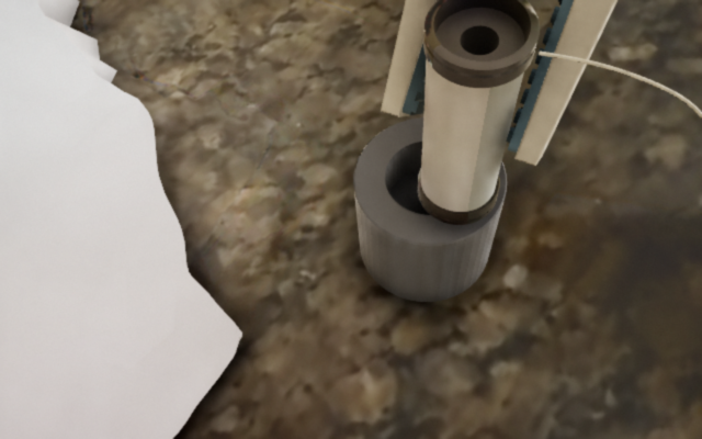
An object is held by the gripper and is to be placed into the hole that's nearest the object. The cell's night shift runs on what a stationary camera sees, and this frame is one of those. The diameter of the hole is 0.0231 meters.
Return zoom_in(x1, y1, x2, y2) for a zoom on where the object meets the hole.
zoom_in(310, 0, 650, 340)
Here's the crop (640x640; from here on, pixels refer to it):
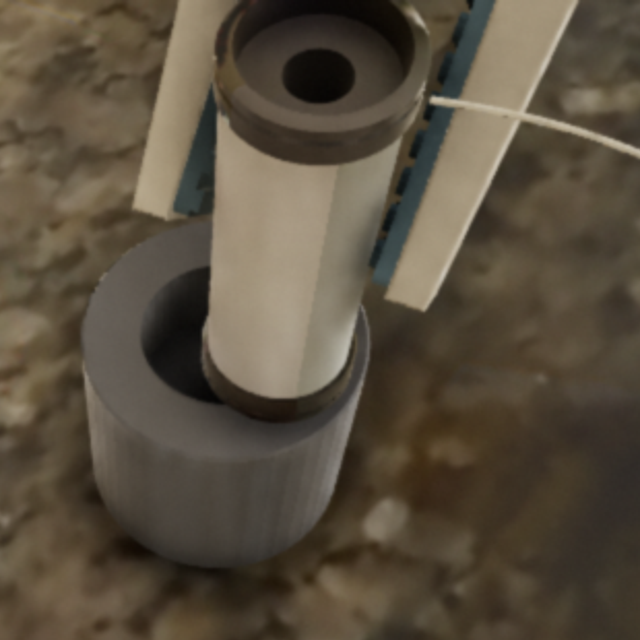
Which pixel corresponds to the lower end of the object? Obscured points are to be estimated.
[276, 360]
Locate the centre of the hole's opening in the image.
[224, 332]
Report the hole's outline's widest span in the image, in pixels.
169 px
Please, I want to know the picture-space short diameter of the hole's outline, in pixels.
139 px
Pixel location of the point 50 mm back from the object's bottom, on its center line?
[315, 108]
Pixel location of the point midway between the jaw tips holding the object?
[298, 226]
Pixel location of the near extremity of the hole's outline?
[214, 404]
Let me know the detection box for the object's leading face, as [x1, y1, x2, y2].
[201, 297, 351, 425]
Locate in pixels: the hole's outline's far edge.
[232, 265]
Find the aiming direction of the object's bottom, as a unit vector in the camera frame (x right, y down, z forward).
[0.07, 0.46, 0.88]
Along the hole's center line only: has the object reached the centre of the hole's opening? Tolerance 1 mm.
Yes
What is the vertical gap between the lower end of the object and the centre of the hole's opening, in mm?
0 mm
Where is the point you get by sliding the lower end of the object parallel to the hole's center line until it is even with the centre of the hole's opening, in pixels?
[276, 361]
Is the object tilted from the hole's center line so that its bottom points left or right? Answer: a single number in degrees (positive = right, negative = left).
0
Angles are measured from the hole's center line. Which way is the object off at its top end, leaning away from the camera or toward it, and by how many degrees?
Toward the camera, 2°
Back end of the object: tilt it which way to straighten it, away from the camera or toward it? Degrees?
Away from the camera, 2°
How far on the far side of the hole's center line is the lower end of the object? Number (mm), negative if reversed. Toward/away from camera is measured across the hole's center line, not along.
-4
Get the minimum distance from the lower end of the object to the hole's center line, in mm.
8 mm
